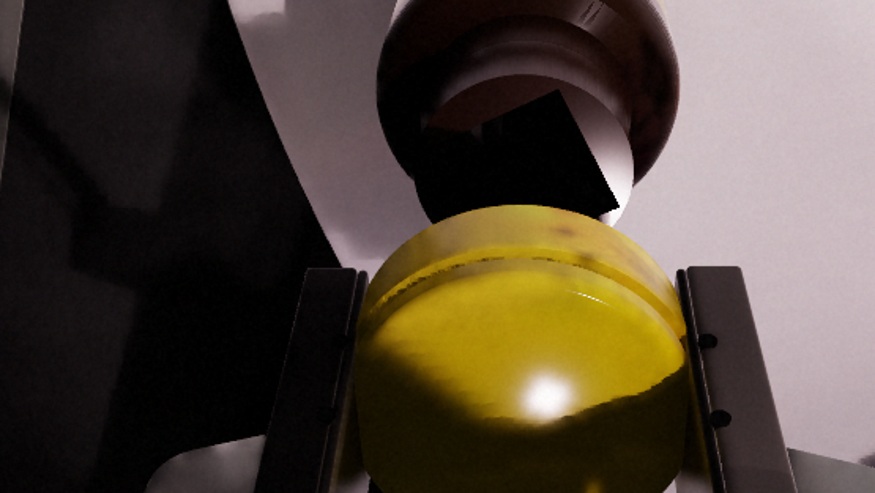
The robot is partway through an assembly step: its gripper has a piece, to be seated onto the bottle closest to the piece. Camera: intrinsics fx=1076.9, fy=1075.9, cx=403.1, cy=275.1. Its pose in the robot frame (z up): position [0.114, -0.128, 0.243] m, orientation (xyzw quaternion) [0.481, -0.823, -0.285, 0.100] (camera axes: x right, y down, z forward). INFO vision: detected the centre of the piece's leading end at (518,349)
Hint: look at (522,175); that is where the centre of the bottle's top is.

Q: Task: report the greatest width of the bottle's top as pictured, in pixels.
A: 220 px
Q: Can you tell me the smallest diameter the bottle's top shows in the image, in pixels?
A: 191 px
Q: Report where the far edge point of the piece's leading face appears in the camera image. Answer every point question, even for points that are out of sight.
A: (513,473)
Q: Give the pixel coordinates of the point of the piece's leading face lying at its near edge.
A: (524,204)
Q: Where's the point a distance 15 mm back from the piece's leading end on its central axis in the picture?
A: (518,430)
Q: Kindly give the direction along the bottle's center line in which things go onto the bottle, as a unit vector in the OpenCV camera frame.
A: [0.11, -0.57, 0.82]
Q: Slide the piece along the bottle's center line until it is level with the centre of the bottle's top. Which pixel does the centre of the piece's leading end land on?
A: (523,206)
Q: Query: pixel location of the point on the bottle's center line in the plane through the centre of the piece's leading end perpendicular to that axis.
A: (516,315)
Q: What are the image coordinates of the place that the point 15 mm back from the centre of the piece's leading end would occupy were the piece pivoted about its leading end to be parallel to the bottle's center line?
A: (515,434)
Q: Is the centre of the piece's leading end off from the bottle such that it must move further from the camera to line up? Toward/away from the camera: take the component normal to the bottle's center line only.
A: no
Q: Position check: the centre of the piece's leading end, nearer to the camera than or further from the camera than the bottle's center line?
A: further
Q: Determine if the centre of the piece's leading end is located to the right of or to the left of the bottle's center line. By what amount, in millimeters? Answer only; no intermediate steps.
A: 0 mm
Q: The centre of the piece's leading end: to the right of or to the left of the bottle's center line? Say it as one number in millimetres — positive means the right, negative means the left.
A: 0
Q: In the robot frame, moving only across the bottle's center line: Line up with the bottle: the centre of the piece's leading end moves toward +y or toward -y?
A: -y
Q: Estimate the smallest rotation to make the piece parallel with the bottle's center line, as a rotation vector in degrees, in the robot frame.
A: [-2, -2, 0]
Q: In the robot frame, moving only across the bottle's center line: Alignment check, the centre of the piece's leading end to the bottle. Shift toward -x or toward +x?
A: +x
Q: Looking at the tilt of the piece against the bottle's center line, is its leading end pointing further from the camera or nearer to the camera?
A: further
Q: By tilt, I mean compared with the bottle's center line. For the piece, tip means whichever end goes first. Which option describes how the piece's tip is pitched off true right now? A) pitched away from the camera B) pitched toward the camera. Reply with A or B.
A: A
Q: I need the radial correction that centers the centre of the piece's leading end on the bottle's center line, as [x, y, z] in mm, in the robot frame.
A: [4.7, -2.2, 0.0]
